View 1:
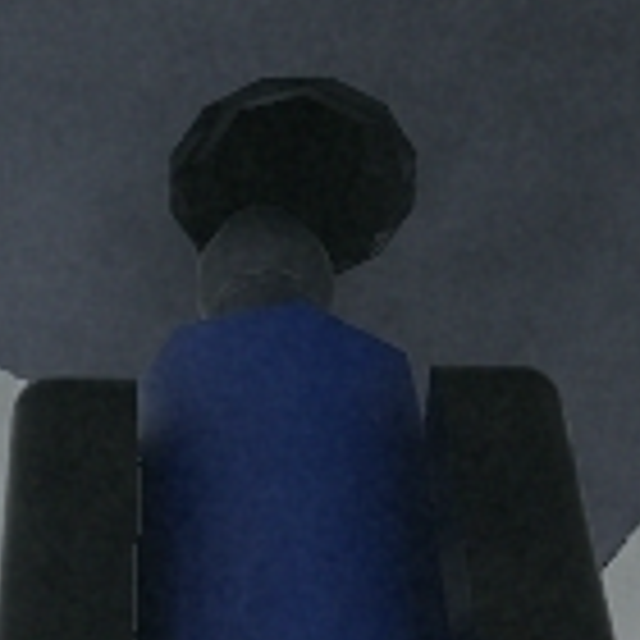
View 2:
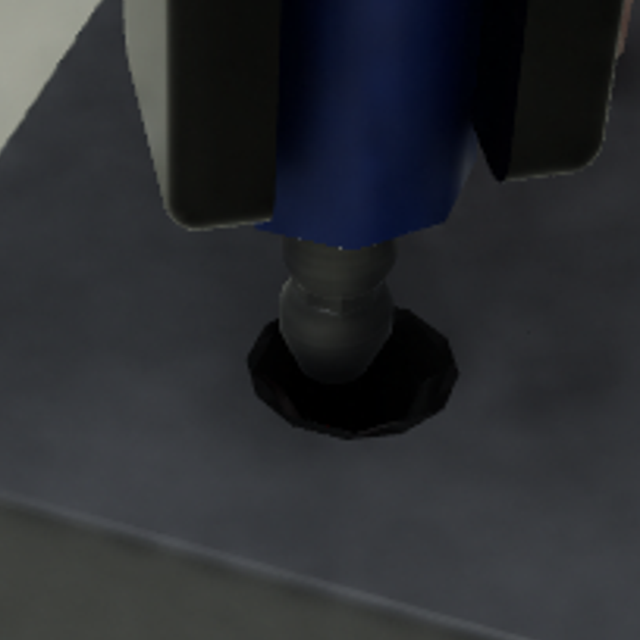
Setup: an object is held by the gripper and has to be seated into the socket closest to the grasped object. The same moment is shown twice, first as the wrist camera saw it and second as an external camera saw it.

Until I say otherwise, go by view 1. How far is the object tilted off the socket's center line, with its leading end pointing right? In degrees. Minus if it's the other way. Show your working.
Leading end at (261, 235)
30 mm back along its center line: (283, 579)
If it were straight, that would be at (298, 579)
The difference has a component of 14.7 px left
At about 19.94 px/mm, that's 14.7 / 19.94 = 0.7 mm
Its back end leans asin(0.7 / 30) = 1° that way, so its leading end points right
So: 1

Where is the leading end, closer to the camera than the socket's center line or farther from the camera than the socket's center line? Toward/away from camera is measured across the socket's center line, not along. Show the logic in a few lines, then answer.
View 1: leading end at (261, 235), socket at (292, 182)
View 2: leading end at (333, 363), socket at (352, 366)
Let g be the gap along the axis, d the offset away from view 1's camera, and s the offset to the right in view 1
s ≈ -2.3 mm
In view 1 it looks 3.0 mm out along the axis: 0.56 g + 0.83 d + 0.01 s = 3.0
In view 2 it looks 0.2 mm out along the axis: 0.73 g - 0.63 d + 0.26 s = 0.2
Solving: g = 2.7 mm, d = 1.8 mm
So: Farther
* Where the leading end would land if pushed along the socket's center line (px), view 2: (330, 389)
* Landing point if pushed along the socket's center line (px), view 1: (259, 211)

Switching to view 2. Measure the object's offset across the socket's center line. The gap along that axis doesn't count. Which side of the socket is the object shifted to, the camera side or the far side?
The camera side, 2.6 mm.

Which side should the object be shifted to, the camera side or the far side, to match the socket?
The far side, 2.6 mm.
